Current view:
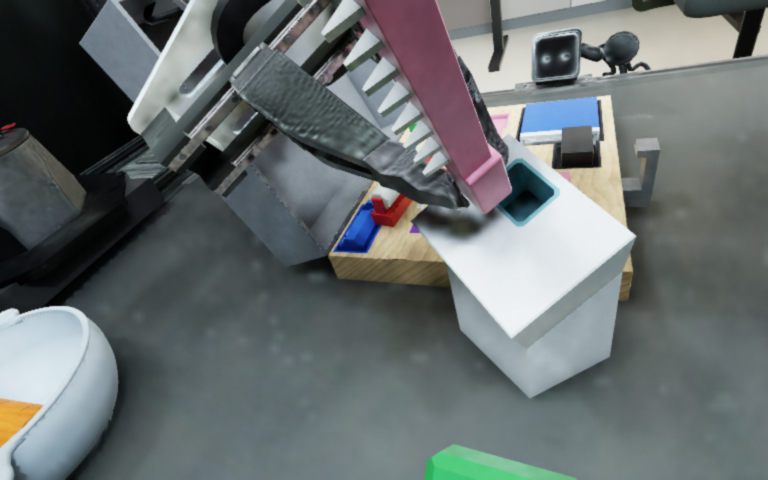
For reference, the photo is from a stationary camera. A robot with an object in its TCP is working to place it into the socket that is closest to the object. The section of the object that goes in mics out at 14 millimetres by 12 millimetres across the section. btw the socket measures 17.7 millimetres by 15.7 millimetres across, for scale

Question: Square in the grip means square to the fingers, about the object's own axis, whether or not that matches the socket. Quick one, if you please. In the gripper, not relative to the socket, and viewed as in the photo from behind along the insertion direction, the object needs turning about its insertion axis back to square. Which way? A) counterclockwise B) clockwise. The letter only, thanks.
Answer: A
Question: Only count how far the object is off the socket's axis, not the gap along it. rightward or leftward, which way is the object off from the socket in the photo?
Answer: leftward
